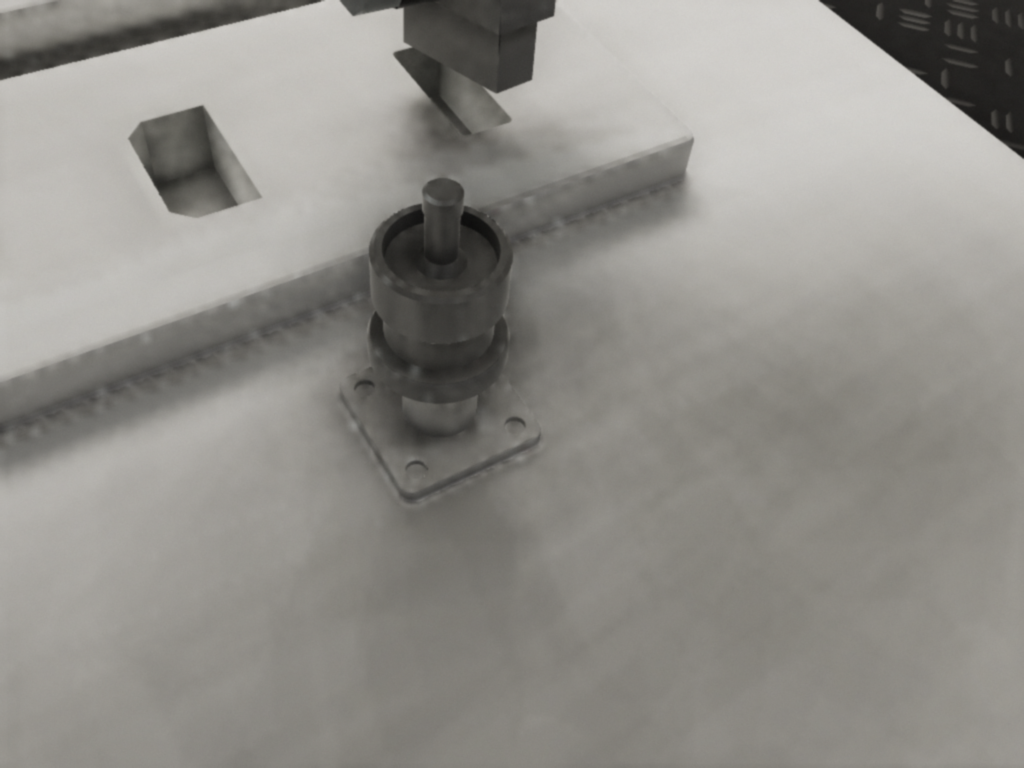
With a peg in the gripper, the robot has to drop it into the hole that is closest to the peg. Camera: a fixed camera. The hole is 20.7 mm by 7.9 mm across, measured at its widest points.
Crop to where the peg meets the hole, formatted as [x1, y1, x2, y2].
[330, 0, 620, 290]
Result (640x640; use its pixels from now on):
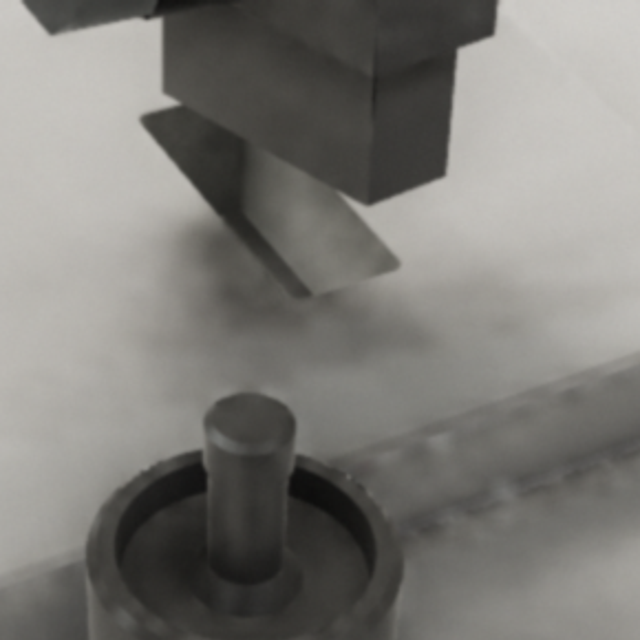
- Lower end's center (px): (301, 133)
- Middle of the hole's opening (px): (267, 188)
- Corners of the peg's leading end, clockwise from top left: (161, 92), (241, 65), (447, 175), (366, 207)
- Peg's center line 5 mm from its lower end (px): (304, 51)
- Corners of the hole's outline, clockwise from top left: (136, 115), (244, 86), (405, 265), (292, 301)
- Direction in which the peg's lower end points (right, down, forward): [-0.07, 0.73, 0.68]
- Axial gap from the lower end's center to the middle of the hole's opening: 7 mm
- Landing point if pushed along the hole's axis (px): (296, 229)
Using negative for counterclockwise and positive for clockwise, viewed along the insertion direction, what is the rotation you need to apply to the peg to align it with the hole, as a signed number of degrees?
+12.6°
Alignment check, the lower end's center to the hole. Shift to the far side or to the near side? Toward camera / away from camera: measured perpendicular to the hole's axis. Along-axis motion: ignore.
Far side
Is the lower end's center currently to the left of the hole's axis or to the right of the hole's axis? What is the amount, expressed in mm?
Right, 2 mm
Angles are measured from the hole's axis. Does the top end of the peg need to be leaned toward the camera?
Yes
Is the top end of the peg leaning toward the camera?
No
